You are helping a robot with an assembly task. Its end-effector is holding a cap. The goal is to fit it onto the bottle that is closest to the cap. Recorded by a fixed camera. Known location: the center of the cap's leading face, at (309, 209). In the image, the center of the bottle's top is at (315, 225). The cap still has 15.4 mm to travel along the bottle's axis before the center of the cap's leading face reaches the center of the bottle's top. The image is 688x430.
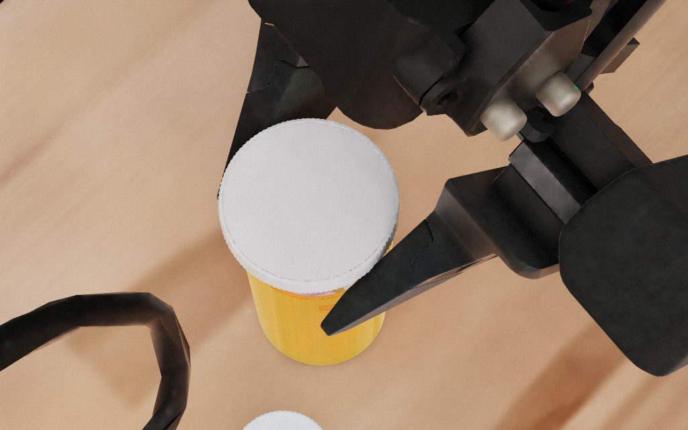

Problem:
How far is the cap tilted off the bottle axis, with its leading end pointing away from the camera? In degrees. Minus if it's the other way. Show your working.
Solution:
Leading end at (309, 209)
10 mm back along its center line: (308, 193)
If it were straight, that would be at (308, 194)
The difference has a component of 0.1 px farther from the camera
At about 3.7 px/mm, that's 0.1 / 3.7 = 0.0 mm
Its tail end leans asin(0.0 / 10) = 0° that way
Answer: 0
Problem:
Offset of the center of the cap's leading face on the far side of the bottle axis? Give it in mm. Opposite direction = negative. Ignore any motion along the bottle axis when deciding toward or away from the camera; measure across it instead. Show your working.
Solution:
Leading end at (309, 209), bottle at (315, 225)
Gap along the axis ≈ 15.4 mm
Pushed straight on, it lands at (311, 230)
Its miss has a component of 5.0 px closer to the camera
Scale that way ≈ 3.52 px/mm
Offset = 5.0 / 3.52 = 1.4 mm
Answer: -1.4
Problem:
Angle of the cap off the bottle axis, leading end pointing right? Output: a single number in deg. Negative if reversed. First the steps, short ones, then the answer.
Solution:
Leading end at (309, 209)
10 mm back along its center line: (308, 193)
If it were straight, that would be at (308, 194)
The difference has a component of 0.3 px left
At about 4.01 px/mm, that's 0.3 / 4.01 = 0.1 mm
Its tail end leans asin(0.1 / 10) = 1° that way, so its leading end points right
Answer: 1
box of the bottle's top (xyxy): [238, 154, 393, 299]
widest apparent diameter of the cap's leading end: 180 px
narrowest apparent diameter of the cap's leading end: 166 px
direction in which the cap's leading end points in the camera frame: [0.02, 0.37, 0.93]
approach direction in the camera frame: [0.01, 0.37, 0.93]
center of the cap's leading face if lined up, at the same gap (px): (314, 203)
